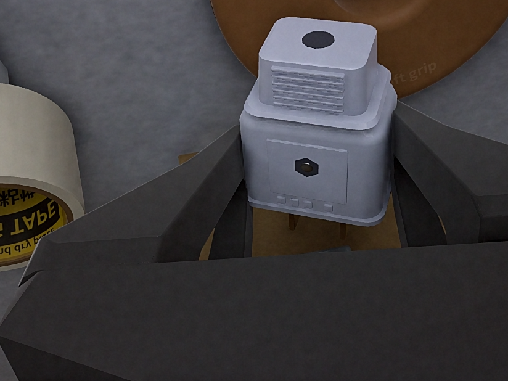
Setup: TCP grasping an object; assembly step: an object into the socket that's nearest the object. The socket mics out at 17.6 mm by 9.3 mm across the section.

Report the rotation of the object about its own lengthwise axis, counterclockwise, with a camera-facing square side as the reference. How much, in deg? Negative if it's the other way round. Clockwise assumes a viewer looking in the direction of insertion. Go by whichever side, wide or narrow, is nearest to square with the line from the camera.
-14
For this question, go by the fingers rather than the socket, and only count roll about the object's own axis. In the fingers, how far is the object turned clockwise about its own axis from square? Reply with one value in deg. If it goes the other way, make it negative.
+16
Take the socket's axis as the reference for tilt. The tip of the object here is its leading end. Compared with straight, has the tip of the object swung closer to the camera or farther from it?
farther
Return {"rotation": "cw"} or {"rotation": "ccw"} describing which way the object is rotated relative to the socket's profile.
{"rotation": "cw"}
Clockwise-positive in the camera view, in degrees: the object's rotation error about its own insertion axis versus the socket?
29°
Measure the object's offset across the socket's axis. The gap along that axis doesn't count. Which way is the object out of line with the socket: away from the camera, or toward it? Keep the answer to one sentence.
It is out of line away from the camera.
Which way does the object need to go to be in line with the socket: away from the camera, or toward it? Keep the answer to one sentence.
It needs to go toward the camera.
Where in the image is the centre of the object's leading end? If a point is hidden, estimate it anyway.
(319, 226)
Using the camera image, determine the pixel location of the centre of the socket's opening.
(318, 266)
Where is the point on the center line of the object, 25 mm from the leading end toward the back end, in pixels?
(319, 152)
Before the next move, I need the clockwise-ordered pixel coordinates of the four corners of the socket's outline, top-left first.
(281, 259), (345, 247), (356, 273), (289, 286)
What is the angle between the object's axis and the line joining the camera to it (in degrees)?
42 degrees
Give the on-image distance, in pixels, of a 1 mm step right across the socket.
3.8
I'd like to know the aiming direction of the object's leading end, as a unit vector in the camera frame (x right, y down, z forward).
[0.08, 0.72, 0.68]
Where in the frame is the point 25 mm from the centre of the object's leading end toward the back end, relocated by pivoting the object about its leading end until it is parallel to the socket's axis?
(320, 150)
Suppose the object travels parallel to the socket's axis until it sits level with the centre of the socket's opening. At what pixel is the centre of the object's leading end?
(319, 257)
